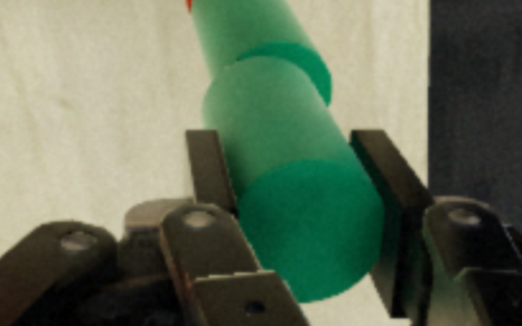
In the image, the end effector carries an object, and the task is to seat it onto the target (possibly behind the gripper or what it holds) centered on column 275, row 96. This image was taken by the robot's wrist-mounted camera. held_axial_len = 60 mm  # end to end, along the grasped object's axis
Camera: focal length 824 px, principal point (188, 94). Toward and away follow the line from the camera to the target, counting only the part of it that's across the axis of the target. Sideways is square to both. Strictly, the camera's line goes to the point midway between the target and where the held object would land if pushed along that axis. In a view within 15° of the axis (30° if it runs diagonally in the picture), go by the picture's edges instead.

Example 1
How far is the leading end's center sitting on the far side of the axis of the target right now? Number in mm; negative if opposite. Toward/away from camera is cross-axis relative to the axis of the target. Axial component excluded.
0

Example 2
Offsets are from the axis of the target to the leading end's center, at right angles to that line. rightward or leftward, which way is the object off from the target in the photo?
leftward

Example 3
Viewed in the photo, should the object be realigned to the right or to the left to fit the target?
Right

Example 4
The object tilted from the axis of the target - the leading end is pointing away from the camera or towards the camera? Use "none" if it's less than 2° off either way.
away

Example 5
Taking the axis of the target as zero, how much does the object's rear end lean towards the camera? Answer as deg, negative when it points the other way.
7

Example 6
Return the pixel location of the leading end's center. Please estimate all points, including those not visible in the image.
(259, 112)

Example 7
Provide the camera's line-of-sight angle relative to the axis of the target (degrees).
30

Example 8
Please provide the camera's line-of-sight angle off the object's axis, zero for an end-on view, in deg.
23

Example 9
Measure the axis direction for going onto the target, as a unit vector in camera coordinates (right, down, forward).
[-0.11, -0.46, 0.88]

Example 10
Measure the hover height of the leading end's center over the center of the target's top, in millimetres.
4

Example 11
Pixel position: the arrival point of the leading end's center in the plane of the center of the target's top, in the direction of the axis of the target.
(257, 104)
